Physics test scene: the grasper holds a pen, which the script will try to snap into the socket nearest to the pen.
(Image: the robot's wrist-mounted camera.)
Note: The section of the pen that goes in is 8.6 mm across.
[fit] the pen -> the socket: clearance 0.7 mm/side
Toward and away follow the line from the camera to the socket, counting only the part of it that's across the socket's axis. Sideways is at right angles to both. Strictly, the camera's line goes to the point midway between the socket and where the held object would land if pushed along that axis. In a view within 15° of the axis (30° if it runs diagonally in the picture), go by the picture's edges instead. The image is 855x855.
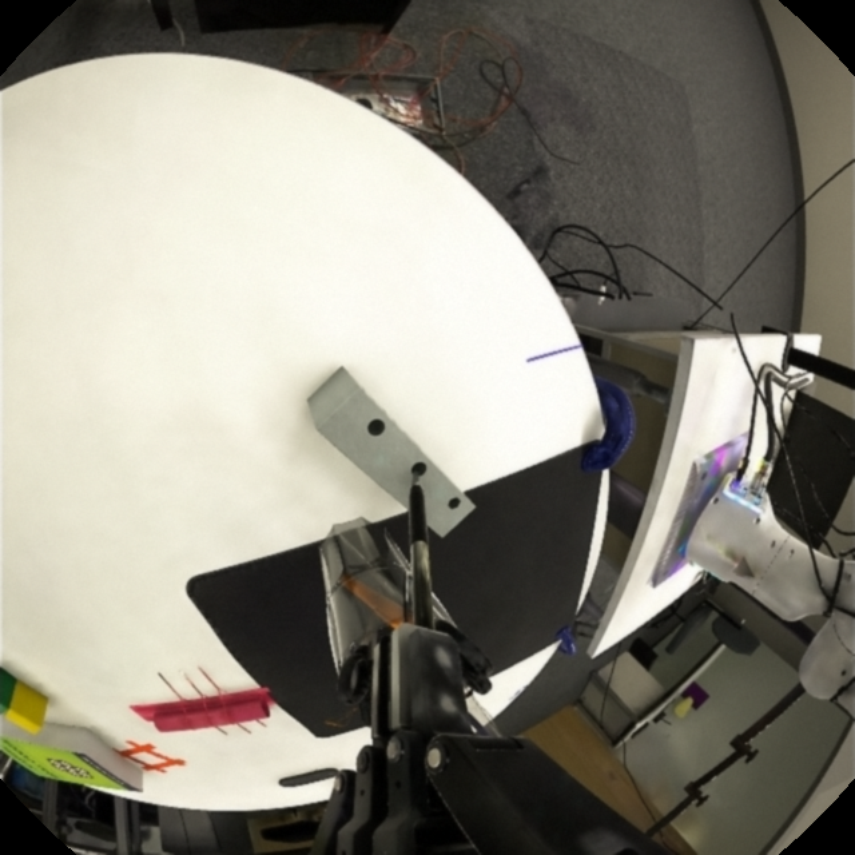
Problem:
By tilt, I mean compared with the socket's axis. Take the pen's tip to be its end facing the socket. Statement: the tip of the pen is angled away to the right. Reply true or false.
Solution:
true
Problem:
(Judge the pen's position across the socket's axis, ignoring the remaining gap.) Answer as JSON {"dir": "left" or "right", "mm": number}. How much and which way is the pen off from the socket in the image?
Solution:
{"dir": "left", "mm": 2.7}
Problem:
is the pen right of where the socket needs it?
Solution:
no
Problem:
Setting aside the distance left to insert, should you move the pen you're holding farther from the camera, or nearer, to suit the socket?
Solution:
Farther
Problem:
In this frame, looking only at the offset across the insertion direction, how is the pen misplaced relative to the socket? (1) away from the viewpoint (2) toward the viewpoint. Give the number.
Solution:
2
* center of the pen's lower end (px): (415, 472)
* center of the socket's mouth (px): (418, 469)
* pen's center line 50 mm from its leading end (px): (418, 523)
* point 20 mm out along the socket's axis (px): (431, 485)
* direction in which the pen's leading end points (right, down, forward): [-0.05, -0.40, 0.91]
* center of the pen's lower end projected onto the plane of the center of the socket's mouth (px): (414, 470)
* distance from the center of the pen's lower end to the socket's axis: 3.2 mm
